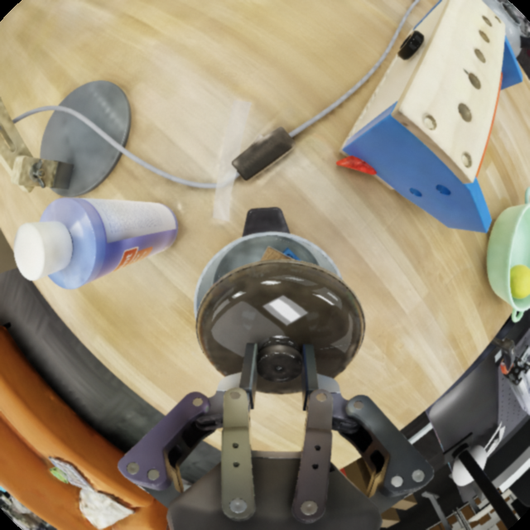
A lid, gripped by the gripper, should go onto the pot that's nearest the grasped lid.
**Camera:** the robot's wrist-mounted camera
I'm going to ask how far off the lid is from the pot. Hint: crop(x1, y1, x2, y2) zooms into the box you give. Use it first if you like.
crop(110, 140, 410, 440)
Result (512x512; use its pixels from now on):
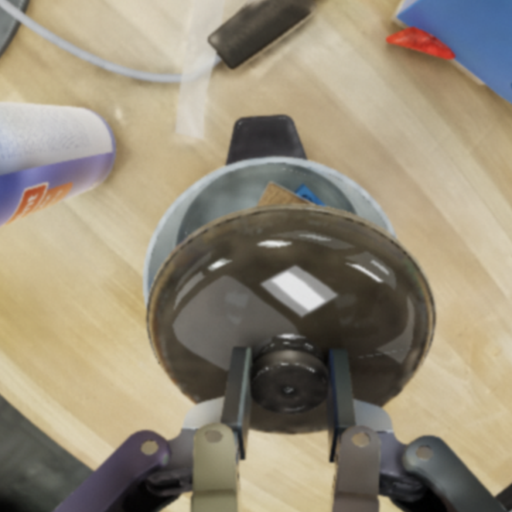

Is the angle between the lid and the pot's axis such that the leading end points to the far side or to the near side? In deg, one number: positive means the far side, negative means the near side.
-12

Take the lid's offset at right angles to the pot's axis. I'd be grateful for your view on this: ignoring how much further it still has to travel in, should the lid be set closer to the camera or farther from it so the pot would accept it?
closer

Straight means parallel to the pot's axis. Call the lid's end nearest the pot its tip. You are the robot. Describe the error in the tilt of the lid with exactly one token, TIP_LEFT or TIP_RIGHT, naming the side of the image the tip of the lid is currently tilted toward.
TIP_RIGHT

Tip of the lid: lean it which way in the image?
Left

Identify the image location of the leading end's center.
[291, 336]

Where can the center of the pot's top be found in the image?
[274, 292]

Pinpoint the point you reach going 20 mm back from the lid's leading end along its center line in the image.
[290, 369]

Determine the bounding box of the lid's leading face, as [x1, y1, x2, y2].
[149, 202, 434, 424]

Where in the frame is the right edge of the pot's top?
[405, 272]

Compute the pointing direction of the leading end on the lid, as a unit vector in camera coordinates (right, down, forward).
[0.06, -0.41, 0.91]

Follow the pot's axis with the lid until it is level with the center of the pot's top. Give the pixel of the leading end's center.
[287, 316]

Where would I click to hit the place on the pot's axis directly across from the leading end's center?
[276, 310]
